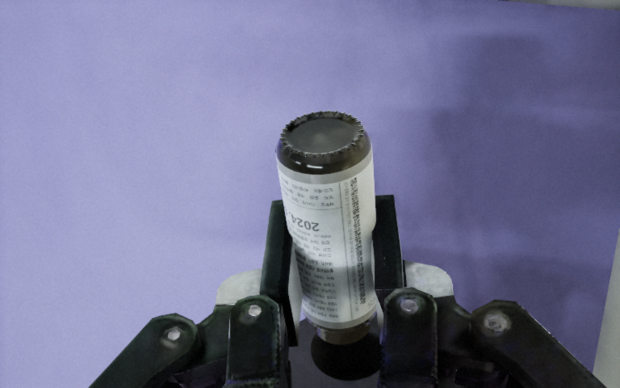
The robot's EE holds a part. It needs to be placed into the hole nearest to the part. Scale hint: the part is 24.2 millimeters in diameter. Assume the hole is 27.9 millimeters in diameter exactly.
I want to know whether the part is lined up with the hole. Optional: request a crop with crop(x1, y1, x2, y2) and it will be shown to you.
crop(170, 8, 550, 388)
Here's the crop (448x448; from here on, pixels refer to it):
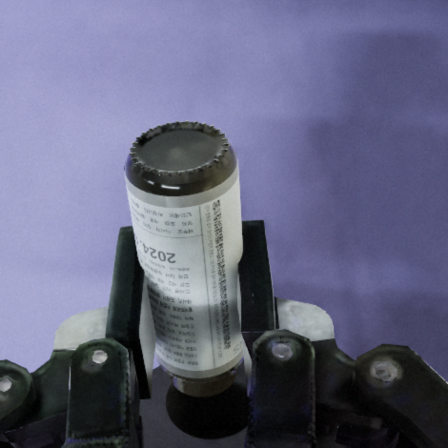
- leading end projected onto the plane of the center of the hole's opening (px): (211, 426)
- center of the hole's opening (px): (212, 398)
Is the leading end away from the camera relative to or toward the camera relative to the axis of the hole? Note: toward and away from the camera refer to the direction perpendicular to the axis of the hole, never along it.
toward
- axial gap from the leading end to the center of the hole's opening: 24.9 mm
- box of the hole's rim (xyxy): [165, 361, 260, 439]
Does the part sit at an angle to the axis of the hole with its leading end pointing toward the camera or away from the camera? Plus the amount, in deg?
1 degree toward
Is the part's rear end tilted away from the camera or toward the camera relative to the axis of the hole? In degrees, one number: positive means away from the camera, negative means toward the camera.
+1
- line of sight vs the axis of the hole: 38 degrees
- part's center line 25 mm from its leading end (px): (195, 301)
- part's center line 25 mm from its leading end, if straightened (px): (193, 302)
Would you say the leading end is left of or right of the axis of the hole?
left
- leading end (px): (203, 369)
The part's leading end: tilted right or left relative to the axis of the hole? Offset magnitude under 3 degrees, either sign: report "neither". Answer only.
neither
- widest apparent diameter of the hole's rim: 95 px
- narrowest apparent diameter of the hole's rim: 77 px
